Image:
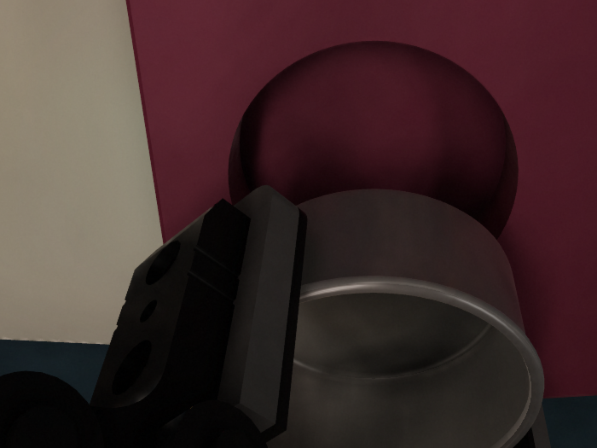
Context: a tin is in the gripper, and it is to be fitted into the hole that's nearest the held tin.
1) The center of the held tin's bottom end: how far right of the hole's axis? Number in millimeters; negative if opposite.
0

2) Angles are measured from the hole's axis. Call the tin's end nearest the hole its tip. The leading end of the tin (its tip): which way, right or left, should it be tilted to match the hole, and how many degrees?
Left, 2°

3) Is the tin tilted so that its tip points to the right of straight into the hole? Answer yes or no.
yes

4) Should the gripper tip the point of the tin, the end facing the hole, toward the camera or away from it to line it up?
Away from it

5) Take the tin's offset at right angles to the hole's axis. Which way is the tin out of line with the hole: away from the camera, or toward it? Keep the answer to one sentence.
It is out of line away from the camera.

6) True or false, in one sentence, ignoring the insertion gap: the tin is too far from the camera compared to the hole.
True, it is too far from the camera.
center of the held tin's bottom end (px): (374, 290)
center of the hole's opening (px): (374, 180)
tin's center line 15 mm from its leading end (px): (373, 364)
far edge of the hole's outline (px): (377, 304)
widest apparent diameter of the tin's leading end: 278 px
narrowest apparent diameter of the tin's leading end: 192 px
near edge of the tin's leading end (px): (370, 184)
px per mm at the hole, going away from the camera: 5.3
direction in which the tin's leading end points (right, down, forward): [-0.03, -0.58, 0.81]
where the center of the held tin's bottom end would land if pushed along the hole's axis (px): (374, 265)
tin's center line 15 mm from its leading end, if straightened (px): (375, 346)
